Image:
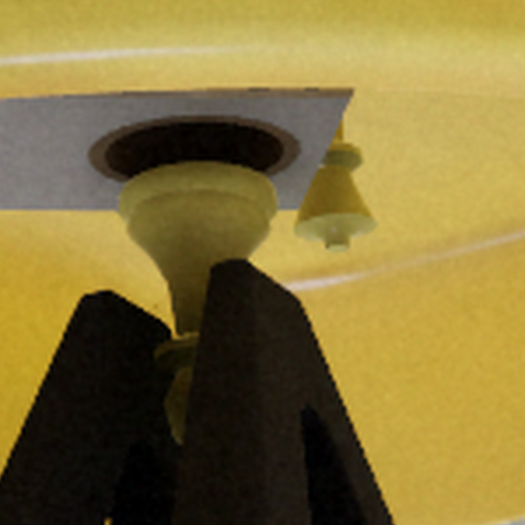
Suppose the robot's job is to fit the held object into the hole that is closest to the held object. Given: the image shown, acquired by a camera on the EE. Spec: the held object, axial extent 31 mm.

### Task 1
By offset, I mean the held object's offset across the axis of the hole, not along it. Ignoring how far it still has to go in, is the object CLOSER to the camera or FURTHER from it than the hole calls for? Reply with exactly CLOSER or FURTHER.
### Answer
FURTHER
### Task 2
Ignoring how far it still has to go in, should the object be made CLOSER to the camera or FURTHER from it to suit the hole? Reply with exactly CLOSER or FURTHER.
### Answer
CLOSER
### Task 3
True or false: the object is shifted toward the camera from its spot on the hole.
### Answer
False
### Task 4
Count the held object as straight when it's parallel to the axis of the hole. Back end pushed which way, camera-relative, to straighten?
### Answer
Away from the camera.
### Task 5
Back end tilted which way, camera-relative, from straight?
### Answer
Toward the camera.
